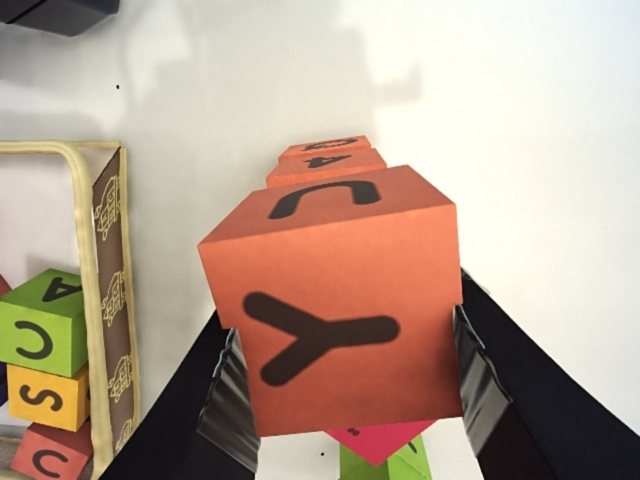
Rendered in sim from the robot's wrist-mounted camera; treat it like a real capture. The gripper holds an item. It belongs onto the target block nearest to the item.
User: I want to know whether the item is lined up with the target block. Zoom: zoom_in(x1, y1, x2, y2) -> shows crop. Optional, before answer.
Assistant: zoom_in(260, 90, 570, 400)
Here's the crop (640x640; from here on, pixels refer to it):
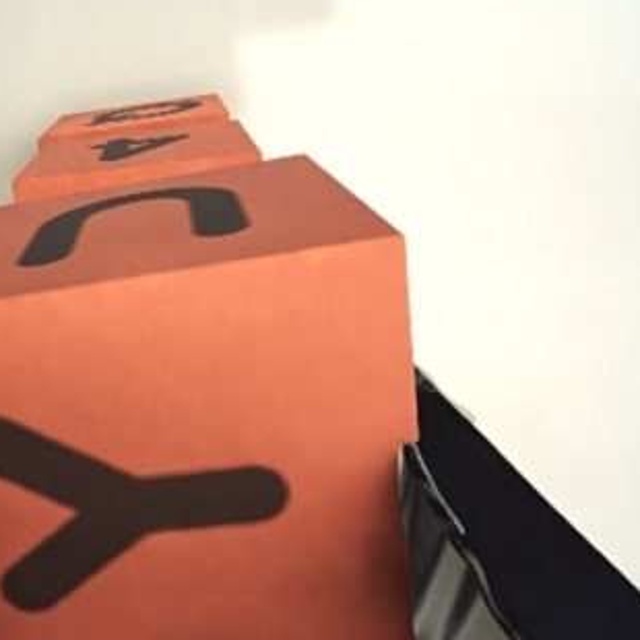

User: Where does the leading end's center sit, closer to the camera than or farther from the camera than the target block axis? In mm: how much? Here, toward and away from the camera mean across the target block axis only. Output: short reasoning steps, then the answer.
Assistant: Leading end at (167, 331), target block at (149, 285)
Gap along the axis ≈ 34.8 mm
Pushed straight on, it lands at (166, 266)
Its miss has a component of 20.2 px closer to the camera
Scale that way ≈ 4.66 px/mm
Offset = 20.2 / 4.66 = 4.3 mm
Final answer: Closer, 4.3 mm

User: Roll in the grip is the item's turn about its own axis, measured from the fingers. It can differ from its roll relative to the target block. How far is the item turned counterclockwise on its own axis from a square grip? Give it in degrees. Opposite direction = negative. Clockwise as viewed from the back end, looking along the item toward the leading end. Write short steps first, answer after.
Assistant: Across its leading end, its midline runs from (19, 354) to (322, 308)
Square in the fingers, that would run from (18, 351) to (323, 311)
So it's rolled about 1° counterclockwise
Final answer: 1

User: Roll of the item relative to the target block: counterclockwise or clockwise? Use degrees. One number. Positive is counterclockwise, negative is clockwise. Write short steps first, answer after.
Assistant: Across its leading end, its midline runs from (19, 354) to (322, 308)
Matched to the target block, that would run from (17, 346) to (323, 316)
So it's rolled about 3° counterclockwise
Final answer: 3
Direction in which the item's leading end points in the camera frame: [0.05, -0.34, 0.94]
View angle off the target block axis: 19°
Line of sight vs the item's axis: 21°
